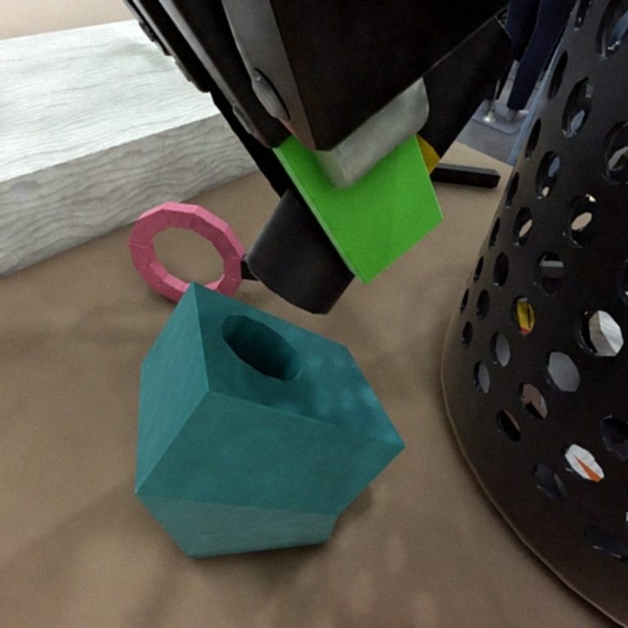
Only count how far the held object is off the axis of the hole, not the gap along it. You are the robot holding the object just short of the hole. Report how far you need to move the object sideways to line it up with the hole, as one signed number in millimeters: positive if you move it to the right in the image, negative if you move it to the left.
+4 mm
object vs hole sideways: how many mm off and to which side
4 mm, left
